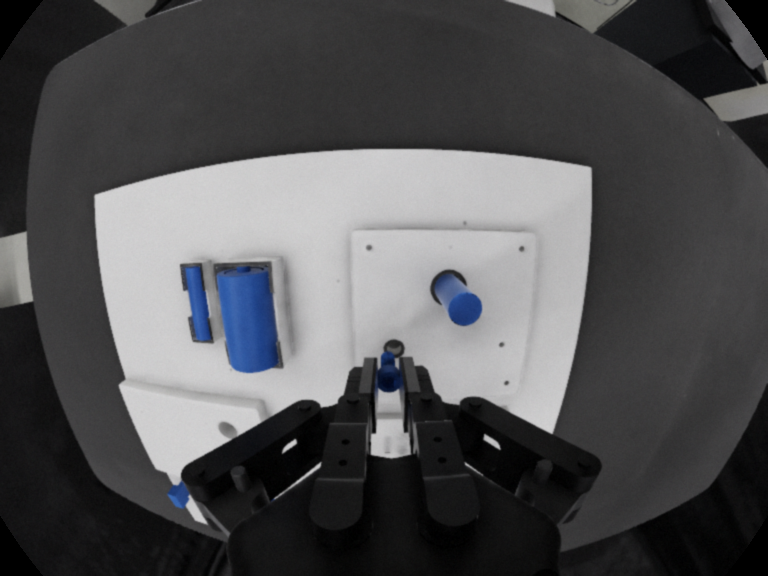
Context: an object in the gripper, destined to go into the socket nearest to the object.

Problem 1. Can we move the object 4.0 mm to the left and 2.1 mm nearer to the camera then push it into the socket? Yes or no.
No. That move goes the wrong way. Shift the object 4.0 mm to the right and 2.1 mm nearer to the camera. Then slide it straight in.
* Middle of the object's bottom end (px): (387, 357)
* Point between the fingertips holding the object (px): (388, 379)
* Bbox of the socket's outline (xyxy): [387, 342, 401, 355]
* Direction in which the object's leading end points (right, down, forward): [0.00, -0.24, 0.97]
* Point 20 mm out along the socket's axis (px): (394, 364)
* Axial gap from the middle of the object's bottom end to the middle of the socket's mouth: 7.4 mm
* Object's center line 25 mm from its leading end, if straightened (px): (387, 378)
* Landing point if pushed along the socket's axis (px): (387, 352)
